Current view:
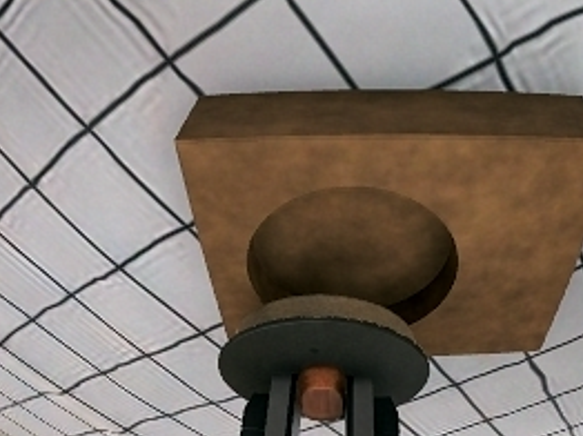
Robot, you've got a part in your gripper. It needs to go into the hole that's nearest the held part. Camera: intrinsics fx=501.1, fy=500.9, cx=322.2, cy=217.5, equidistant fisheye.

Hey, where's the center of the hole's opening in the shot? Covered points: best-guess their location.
(352,273)
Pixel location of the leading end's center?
(324,346)
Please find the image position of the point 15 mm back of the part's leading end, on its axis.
(322,391)
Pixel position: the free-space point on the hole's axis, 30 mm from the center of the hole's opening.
(351,358)
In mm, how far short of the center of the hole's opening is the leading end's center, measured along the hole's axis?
13.8 mm
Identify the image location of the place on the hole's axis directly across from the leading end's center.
(352,309)
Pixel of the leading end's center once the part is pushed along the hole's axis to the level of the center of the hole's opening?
(326,310)
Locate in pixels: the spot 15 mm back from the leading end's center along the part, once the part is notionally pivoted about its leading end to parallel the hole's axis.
(322,389)
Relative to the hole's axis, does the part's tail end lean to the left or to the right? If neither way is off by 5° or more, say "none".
none
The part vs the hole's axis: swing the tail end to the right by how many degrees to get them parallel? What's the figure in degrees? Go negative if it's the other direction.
-0.4
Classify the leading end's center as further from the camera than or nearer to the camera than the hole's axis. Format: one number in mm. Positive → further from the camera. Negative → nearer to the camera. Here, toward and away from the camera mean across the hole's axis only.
17.2
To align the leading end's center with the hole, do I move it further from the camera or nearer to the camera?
Nearer
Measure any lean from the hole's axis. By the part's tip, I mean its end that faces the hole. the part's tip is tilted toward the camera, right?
yes
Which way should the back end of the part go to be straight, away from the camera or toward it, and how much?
Toward the camera, 5.2 degrees.
